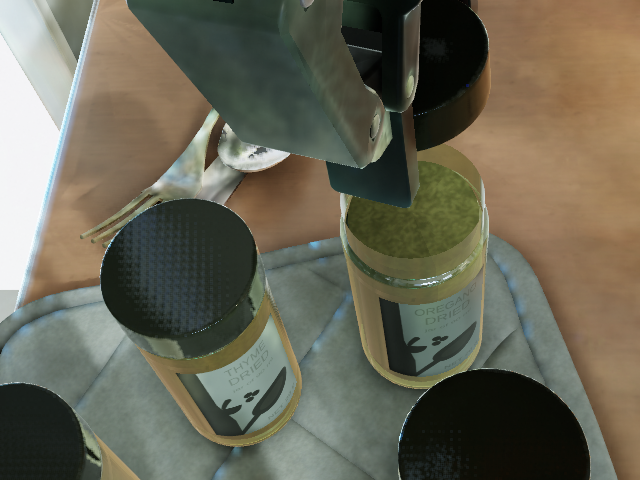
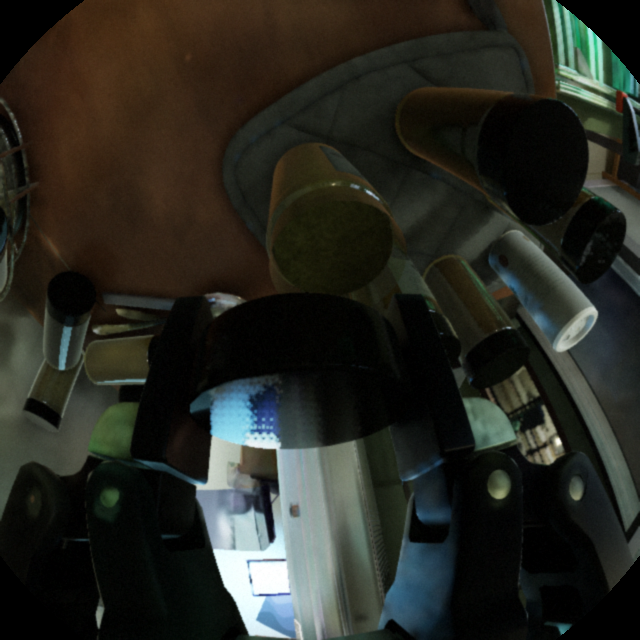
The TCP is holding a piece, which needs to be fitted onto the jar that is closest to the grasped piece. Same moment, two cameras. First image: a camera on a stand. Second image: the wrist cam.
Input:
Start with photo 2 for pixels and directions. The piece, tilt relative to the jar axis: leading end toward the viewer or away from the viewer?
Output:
toward

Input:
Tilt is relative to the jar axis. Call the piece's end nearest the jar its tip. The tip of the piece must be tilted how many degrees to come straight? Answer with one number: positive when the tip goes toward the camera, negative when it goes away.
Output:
-4°

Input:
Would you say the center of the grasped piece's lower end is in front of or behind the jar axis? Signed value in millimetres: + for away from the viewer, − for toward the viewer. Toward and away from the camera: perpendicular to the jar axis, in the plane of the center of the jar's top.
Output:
3.2

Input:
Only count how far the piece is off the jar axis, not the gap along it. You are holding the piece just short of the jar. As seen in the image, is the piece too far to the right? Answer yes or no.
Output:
No
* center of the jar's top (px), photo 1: (412, 213)
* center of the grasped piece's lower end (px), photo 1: (404, 87)
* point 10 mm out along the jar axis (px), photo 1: (411, 193)
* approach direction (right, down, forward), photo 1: [0.12, 0.52, 0.84]
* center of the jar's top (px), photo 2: (335, 250)
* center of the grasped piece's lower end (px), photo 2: (298, 364)
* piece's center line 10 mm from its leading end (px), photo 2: (300, 407)
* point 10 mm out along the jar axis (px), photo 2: (340, 268)
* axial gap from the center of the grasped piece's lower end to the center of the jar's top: 37.4 mm
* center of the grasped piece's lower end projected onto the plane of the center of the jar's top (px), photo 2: (292, 266)
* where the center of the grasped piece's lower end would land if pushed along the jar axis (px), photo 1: (410, 172)

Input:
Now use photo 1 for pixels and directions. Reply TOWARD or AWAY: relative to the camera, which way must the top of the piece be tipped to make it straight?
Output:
TOWARD
